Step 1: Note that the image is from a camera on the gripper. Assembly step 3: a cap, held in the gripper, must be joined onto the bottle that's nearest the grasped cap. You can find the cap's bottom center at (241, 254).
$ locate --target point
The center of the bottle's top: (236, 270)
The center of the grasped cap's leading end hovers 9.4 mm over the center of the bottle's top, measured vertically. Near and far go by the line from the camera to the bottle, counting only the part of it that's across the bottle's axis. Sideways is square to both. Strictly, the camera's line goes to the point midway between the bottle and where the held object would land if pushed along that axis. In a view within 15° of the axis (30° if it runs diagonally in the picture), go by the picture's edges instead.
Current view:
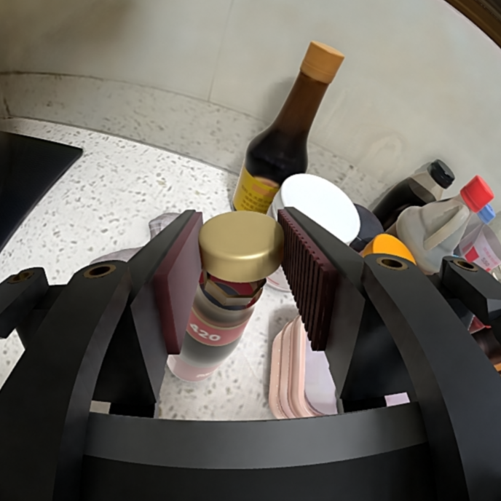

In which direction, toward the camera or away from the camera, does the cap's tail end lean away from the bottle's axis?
Away
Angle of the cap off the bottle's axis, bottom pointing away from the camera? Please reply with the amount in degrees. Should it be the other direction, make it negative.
-13
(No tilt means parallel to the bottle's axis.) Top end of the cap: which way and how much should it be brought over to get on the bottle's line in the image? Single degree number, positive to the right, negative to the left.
22°
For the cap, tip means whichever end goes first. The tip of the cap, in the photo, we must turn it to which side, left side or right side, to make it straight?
left
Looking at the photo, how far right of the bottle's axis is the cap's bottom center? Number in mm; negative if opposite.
-0.9
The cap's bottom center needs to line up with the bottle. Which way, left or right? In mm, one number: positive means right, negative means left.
0.9
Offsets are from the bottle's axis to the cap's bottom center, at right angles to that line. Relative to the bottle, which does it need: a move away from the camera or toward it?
toward
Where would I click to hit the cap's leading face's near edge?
(224, 281)
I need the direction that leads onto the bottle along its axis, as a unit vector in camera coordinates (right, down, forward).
[-0.21, 0.41, 0.89]
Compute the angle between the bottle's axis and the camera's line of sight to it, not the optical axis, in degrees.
33
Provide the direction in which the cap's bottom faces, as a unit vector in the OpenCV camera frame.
[0.06, 0.70, 0.71]
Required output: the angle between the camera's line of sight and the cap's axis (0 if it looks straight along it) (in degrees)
52
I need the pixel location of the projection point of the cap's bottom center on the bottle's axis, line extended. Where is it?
(242, 258)
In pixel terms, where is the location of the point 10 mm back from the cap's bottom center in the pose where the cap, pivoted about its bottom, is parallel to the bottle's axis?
(248, 241)
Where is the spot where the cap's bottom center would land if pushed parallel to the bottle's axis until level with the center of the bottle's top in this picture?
(235, 266)
